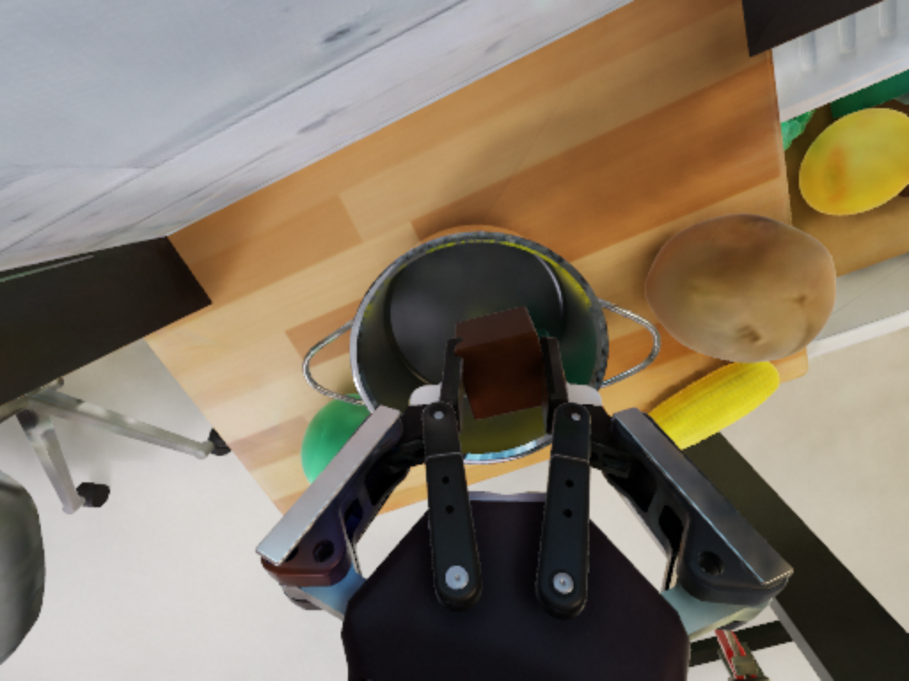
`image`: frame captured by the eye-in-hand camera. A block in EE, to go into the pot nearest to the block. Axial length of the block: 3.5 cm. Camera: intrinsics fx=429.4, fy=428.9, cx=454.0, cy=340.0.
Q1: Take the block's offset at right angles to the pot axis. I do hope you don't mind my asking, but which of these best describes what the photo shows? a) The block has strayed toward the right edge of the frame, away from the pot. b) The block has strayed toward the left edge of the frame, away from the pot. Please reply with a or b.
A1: a

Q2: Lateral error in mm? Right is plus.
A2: 11 mm

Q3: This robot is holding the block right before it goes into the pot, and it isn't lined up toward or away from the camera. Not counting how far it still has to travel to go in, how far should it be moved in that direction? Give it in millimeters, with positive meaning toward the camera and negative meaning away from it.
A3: -8 mm

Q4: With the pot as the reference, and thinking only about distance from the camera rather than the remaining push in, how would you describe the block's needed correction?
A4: Further from the camera

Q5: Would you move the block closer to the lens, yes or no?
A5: No

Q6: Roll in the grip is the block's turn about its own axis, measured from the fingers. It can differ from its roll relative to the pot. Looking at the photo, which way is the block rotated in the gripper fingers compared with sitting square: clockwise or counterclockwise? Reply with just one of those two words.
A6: counterclockwise
